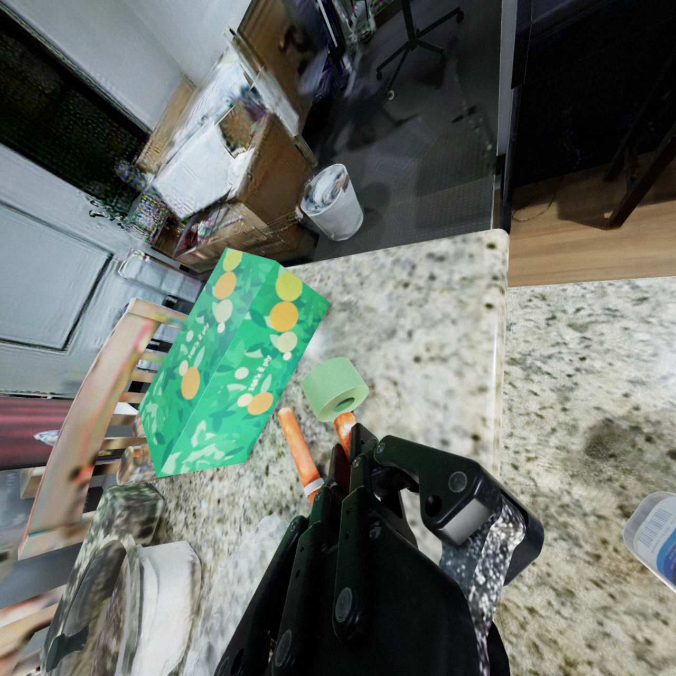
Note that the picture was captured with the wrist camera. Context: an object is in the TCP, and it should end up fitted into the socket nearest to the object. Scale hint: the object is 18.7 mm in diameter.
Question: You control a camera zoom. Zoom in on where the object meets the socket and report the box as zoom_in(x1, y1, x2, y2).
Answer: zoom_in(280, 360, 380, 460)
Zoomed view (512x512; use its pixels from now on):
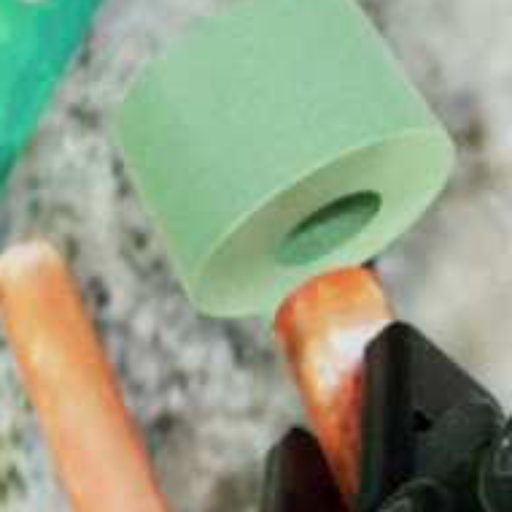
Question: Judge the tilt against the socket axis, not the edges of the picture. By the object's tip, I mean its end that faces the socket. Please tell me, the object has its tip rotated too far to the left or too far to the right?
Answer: Too far to the right.
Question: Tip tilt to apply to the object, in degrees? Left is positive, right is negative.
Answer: +3°
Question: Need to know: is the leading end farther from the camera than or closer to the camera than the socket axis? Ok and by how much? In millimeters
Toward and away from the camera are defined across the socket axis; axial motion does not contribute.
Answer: 3.4 mm closer
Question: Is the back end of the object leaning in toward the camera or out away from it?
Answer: toward
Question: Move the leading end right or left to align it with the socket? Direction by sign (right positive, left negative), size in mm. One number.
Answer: 6.4
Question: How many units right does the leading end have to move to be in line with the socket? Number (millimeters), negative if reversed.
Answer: 6.4
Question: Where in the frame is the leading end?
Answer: (327,307)
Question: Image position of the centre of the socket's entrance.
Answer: (328,229)
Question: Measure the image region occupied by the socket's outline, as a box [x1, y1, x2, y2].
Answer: [273, 190, 382, 267]
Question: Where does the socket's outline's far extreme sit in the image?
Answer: (338,248)
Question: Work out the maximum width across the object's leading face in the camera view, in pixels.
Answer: 119
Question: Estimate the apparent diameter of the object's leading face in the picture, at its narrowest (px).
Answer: 63
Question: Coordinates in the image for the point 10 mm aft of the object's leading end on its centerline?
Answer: (352,361)
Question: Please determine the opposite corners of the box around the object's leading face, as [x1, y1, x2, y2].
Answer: [272, 266, 380, 346]
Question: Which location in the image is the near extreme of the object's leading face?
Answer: (311,278)
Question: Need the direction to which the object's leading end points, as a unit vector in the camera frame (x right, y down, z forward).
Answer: [-0.37, -0.55, 0.75]
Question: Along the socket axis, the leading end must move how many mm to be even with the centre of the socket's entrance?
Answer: 11.8 mm
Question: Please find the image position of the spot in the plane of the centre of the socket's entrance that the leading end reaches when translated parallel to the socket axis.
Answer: (292,243)
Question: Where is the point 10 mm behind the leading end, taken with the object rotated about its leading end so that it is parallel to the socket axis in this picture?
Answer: (358,365)
